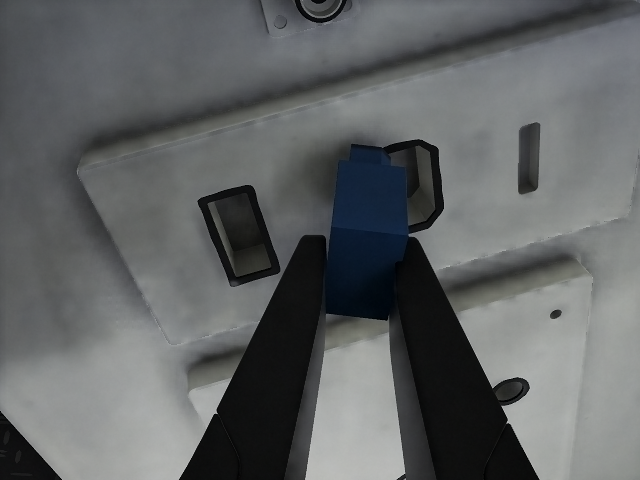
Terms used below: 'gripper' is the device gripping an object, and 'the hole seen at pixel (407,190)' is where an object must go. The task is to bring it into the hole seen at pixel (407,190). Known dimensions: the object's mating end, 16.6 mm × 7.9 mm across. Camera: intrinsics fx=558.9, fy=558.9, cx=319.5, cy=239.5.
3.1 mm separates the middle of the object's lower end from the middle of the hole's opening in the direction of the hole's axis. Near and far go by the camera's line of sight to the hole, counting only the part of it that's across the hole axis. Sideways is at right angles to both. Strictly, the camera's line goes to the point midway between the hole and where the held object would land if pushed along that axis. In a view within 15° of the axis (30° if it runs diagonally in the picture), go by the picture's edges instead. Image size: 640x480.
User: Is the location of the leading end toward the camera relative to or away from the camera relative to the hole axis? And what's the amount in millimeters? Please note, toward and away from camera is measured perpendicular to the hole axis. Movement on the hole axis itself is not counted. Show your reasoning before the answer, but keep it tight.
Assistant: Leading end at (366, 180), hole at (407, 190)
Gap along the axis ≈ 3.1 mm
Pushed straight in, it lands at (362, 173)
Its miss has a component of 37.6 px toward the camera
Scale that way ≈ 3.96 px/mm
Offset = 37.6 / 3.96 = 9.5 mm
Answer: Toward, 9.5 mm

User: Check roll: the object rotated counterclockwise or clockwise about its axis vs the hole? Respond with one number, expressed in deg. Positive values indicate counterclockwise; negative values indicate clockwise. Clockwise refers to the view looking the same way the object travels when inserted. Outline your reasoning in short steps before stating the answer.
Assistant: Across its leading end, its midline runs from (346, 178) to (385, 182)
Matched to the hole, that would run from (346, 182) to (385, 178)
So it's rolled about 16° clockwise
Answer: -16

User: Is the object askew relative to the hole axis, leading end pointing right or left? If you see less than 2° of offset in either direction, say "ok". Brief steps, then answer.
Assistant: Leading end at (366, 180)
20 mm back along its center line: (362, 249)
If it were straight, that would be at (395, 236)
The difference has a component of 35.2 px left
At about 5.76 px/mm, that's 35.2 / 5.76 = 6.1 mm
Its tail end leans asin(6.1 / 20) = 18° that way, so its leading end points right
Answer: Right

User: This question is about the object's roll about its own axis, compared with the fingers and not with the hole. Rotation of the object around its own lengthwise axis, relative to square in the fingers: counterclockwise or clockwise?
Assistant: Clockwise

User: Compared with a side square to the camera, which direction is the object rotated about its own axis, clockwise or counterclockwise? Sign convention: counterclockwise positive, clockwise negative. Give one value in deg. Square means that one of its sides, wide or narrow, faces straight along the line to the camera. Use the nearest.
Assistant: -5

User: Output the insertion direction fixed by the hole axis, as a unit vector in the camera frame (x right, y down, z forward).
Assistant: [-0.19, -0.56, 0.80]

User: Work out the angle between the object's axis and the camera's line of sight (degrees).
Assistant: 37°
